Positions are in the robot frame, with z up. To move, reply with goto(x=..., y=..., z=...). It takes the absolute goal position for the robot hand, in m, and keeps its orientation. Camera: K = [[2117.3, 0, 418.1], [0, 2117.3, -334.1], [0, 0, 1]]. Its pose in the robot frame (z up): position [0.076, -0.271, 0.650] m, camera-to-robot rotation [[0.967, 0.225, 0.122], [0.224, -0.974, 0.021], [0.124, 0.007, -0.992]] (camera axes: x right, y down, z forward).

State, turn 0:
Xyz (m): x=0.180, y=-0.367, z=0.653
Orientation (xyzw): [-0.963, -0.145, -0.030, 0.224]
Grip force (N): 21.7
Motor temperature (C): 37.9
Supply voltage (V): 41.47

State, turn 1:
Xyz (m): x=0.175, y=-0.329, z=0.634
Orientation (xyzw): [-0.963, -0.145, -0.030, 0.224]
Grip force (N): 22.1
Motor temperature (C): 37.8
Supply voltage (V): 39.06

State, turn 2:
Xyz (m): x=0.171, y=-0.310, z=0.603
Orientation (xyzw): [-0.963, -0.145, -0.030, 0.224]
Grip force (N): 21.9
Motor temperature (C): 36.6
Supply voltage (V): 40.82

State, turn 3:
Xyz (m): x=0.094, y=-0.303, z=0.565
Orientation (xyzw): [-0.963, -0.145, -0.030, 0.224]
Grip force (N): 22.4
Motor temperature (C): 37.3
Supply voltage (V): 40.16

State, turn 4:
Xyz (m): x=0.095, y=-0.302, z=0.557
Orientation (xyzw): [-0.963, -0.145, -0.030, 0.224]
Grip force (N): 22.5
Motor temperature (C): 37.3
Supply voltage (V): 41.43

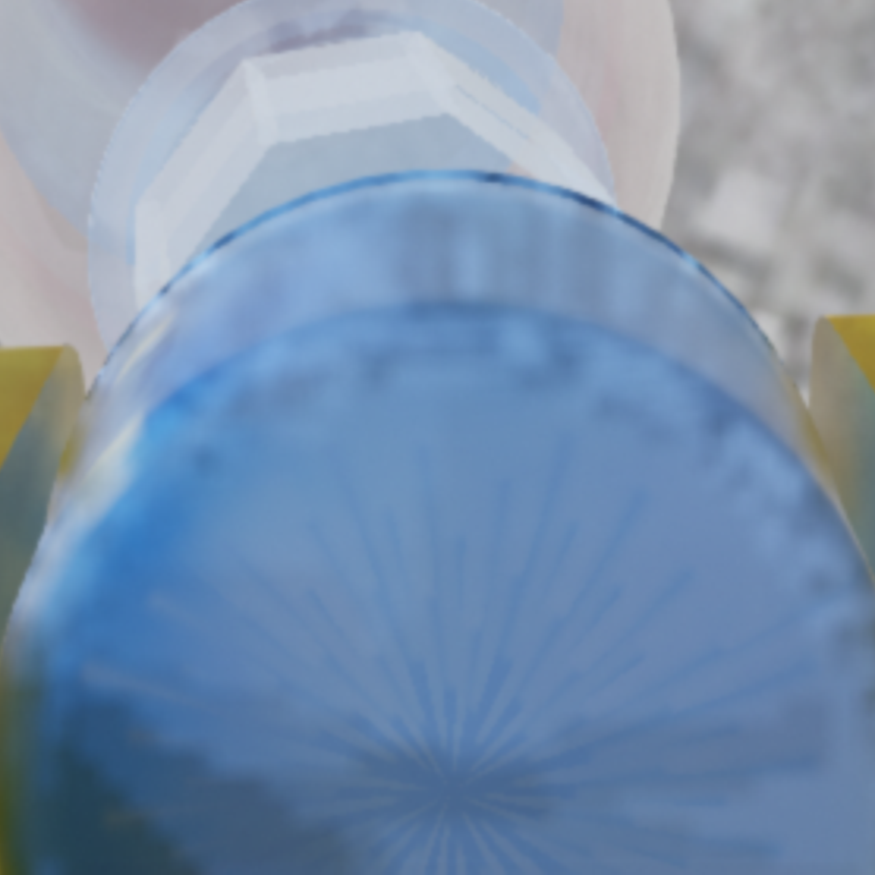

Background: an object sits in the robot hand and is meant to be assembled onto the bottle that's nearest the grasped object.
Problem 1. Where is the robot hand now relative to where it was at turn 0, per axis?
x=-0.085, y=0.065, z=-0.096
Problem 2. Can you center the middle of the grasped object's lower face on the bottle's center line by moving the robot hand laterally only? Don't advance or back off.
goto(x=0.095, y=-0.300, z=0.557)
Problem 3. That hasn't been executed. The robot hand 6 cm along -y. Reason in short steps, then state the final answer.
Now at x=0.095, y=-0.302, z=0.557
Move by x=0.000, y=-0.060, z=0.000
x: 0.095 + 0.000 = 0.095
y: -0.302 - 0.060 = -0.362
z: 0.557 + 0.000 = 0.557
Final answer: goto(x=0.095, y=-0.362, z=0.557)
